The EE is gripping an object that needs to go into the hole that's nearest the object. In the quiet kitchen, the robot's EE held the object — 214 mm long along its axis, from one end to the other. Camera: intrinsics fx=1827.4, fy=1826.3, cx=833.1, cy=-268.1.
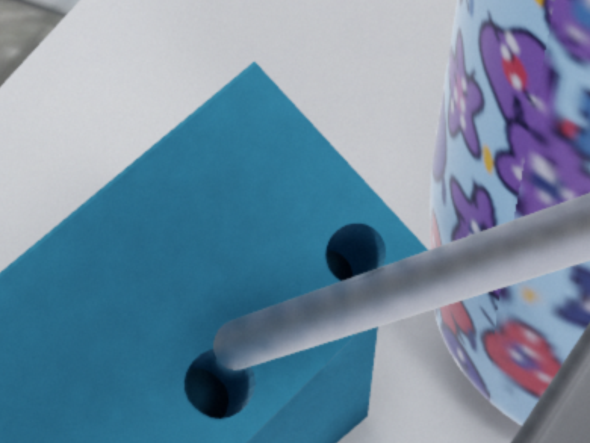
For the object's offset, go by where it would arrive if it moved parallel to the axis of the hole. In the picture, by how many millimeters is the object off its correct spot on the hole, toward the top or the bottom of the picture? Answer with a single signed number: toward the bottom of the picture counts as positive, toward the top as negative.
-1.4 mm
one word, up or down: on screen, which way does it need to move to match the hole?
down
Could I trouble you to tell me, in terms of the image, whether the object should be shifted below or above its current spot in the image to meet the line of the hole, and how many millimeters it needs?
Below, 1.4 mm
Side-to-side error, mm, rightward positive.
-2.4 mm
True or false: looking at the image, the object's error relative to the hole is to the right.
False
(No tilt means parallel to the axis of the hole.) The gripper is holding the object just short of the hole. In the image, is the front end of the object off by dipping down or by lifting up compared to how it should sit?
down
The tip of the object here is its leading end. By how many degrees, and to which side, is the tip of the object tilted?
13° to the left
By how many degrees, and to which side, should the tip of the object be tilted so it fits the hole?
13° to the right
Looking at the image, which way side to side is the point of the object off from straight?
Left
